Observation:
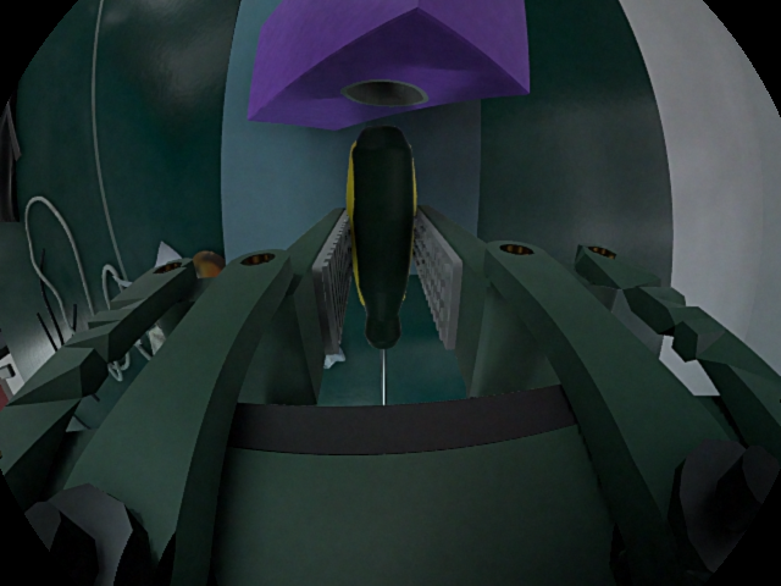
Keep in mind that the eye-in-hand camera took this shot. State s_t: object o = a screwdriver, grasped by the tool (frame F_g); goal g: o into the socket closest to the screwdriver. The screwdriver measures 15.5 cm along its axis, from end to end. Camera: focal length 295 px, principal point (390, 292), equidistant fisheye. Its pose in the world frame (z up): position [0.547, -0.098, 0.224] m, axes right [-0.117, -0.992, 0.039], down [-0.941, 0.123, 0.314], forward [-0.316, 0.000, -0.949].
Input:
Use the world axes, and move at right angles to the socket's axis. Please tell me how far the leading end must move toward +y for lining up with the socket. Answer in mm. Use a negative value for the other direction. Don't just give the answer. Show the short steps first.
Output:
Move to the right ≈ 0.5 mm, along [-0.18, -0.98, 0.00]
Move away from the viewer ≈ -0.6 mm, along [0.00, 0.00, -1.00]
y: 0.5 × -0.98 + -0.6 × 0.0 = -0.5 mm
Answer: -0.5
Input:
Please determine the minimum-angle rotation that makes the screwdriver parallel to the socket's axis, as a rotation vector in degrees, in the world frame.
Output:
[1, 5, -3]
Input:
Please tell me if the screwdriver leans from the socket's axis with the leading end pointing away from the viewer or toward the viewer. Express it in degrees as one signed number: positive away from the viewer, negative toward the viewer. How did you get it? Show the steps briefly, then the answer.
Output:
If it were straight, the screwdriver would be seen about 76° from end-on
It's seen about 81° from end-on
Its back end leans 81 - 76 = 5° away from the viewer, so its leading end points toward the viewer
Answer: -5
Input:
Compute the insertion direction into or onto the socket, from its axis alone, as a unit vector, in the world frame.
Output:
[0.98, -0.18, 0.00]
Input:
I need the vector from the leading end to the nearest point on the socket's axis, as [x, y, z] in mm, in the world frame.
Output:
[-0.1, -0.5, 0.6]
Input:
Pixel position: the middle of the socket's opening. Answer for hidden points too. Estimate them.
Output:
(385, 94)
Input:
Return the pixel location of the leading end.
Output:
(381, 125)
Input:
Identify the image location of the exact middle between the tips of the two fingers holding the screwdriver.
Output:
(382, 235)
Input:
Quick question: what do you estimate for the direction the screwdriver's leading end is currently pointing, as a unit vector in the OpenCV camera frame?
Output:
[0.00, -0.92, -0.40]
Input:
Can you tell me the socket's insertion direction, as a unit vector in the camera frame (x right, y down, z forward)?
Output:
[0.06, -0.95, -0.31]
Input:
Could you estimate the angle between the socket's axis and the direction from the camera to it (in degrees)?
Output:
70
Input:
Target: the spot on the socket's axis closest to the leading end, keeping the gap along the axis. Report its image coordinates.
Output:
(383, 124)
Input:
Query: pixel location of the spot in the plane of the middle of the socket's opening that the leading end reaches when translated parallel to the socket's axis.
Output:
(383, 95)
